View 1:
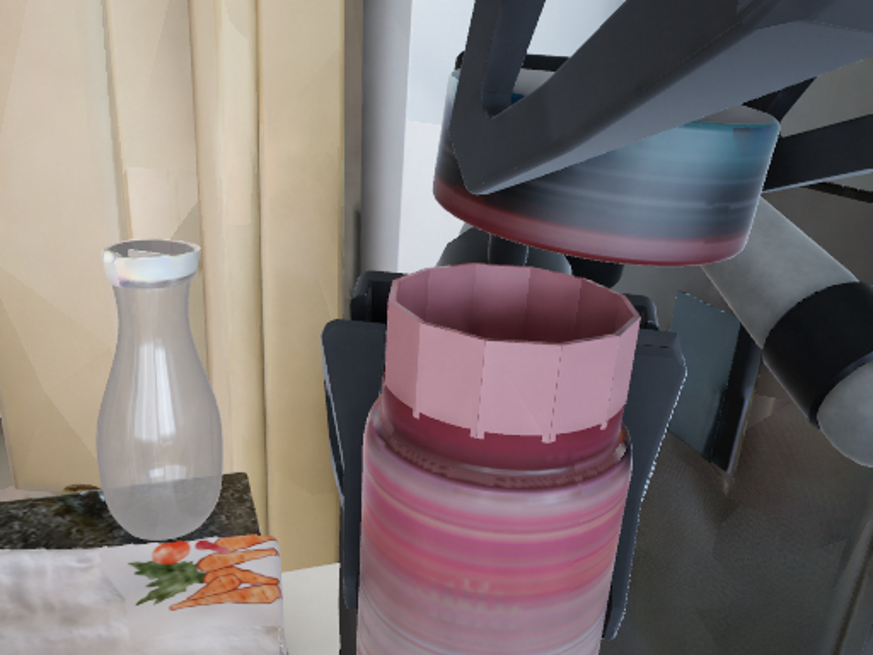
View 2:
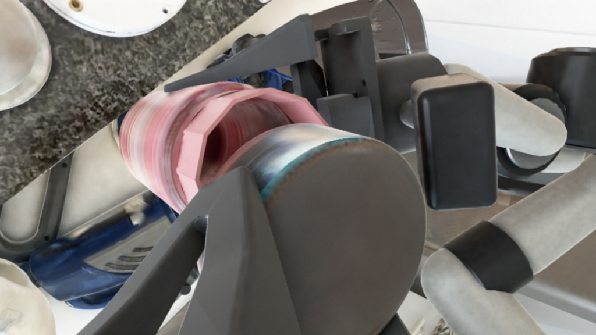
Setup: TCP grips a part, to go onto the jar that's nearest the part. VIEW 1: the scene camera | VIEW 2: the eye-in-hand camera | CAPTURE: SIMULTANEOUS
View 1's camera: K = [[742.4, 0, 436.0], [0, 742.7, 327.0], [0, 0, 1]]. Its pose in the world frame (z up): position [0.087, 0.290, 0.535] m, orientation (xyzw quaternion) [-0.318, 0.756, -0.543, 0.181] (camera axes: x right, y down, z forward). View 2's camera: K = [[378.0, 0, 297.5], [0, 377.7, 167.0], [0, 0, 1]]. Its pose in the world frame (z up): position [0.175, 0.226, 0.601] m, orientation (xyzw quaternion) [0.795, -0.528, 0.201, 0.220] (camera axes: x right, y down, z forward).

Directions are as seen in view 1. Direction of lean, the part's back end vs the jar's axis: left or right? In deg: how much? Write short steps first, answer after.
Leading end at (583, 214)
10 mm back along its center line: (593, 168)
If it were straight, that would be at (590, 167)
The difference has a component of 3.3 px right
At about 4.92 px/mm, that's 3.3 / 4.92 = 0.7 mm
Its back end leans asin(0.7 / 10) = 4° that way, so its leading end points left
Answer: 4 degrees right
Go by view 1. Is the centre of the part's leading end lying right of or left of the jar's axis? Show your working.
Leading end at (583, 214), jar at (511, 296)
Gap along the axis ≈ 22.1 mm
Pushed straight on, it lands at (569, 313)
Its miss has a component of 59.9 px right
Scale that way ≈ 4.43 px/mm
Offset = 59.9 / 4.43 = 13.5 mm
Answer: Right
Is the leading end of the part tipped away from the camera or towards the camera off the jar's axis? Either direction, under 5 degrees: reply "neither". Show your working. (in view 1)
If it were straight, the part would be seen about 79° from end-on
It's seen about 76° from end-on
Its back end leans 79 - 76 = 3° towards the camera, so its leading end points away from the camera
Answer: neither
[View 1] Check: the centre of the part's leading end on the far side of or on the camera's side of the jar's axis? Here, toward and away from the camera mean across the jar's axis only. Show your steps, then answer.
View 1: leading end at (583, 214), jar at (511, 296)
View 2: leading end at (294, 225), jar at (274, 169)
Let g be the gap along the axis, d the offset away from view 1's camera, and s the offset to the right in view 1
s ≈ 13.5 mm
In view 1 it looks 18.8 mm out along the axis: 0.95 g + 0.3 d - 0.01 s = 18.8
In view 2 it looks 11.0 mm out along the axis: 0.52 g + 0.77 d + 0.38 s = 11.0
Solving: g = 22.3 mm, d = -7.4 mm
Answer: Camera's side
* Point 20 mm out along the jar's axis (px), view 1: (520, 211)
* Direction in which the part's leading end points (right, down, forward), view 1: [-0.13, 0.90, 0.41]
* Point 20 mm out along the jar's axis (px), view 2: (305, 177)
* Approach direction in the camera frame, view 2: [-0.55, -0.14, 0.82]
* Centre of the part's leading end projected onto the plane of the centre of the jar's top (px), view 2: (261, 209)
